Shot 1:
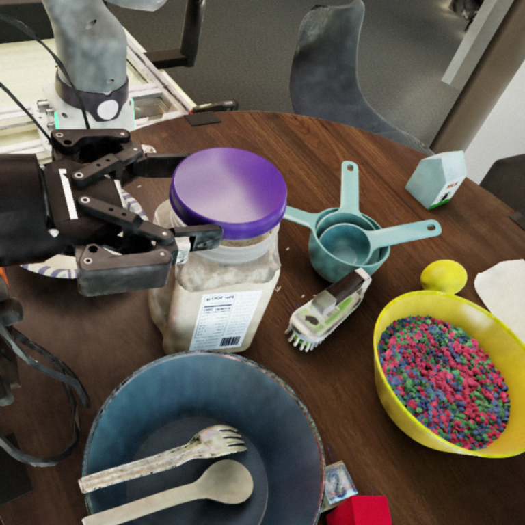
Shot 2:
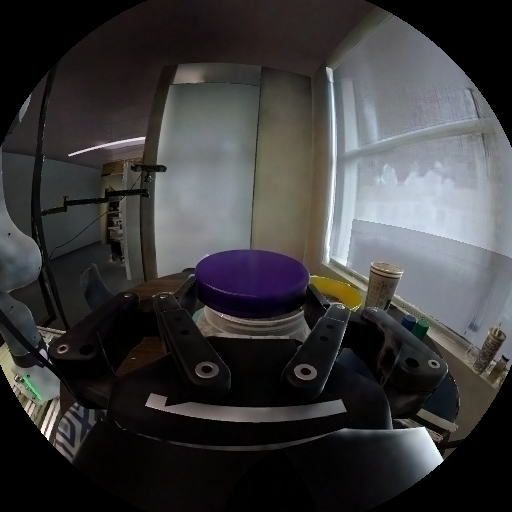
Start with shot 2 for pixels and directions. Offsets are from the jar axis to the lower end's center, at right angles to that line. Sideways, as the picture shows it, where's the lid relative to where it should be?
Too far left
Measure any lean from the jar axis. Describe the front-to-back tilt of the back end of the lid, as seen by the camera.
Leaning toward the camera
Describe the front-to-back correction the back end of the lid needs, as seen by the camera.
Leaning away from the camera
